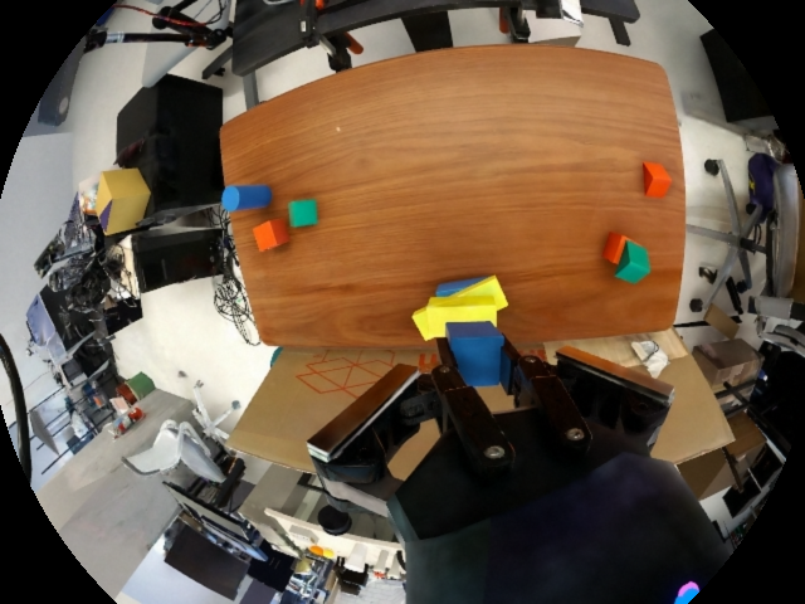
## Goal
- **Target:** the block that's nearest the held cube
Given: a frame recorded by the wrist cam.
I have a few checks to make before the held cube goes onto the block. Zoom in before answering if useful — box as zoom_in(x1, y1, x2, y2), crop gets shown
zoom_in(380, 250, 530, 400)
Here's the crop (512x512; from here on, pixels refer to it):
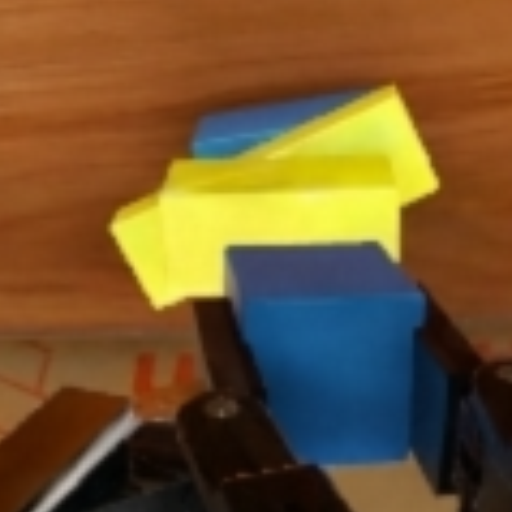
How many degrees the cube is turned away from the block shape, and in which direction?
4° clockwise
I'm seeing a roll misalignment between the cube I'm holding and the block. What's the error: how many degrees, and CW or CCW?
4° CW
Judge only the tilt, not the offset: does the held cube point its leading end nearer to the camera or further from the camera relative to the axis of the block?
Further
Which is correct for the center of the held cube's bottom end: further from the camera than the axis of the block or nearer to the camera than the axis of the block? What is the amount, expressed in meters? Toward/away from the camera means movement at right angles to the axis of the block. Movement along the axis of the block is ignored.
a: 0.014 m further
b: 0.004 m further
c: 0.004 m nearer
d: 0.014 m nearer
d
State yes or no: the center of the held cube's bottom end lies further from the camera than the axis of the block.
No
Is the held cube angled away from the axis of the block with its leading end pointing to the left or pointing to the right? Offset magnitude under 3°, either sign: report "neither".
Left
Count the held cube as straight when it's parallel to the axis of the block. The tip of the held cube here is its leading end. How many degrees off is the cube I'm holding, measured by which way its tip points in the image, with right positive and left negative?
-11°
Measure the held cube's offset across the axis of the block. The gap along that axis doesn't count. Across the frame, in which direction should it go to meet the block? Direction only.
left
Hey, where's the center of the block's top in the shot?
[280, 245]
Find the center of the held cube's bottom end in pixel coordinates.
[299, 319]
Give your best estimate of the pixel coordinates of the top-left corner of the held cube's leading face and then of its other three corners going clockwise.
[222, 244], [379, 239], [368, 388], [219, 395]
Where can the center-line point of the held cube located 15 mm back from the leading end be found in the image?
[314, 352]
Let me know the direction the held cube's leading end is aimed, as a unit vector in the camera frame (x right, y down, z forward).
[0.03, -0.24, 0.97]
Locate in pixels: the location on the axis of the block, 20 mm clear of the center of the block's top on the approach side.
[277, 280]
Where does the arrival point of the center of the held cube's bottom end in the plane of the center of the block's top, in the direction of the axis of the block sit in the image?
[301, 194]
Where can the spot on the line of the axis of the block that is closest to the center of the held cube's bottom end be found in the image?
[269, 381]
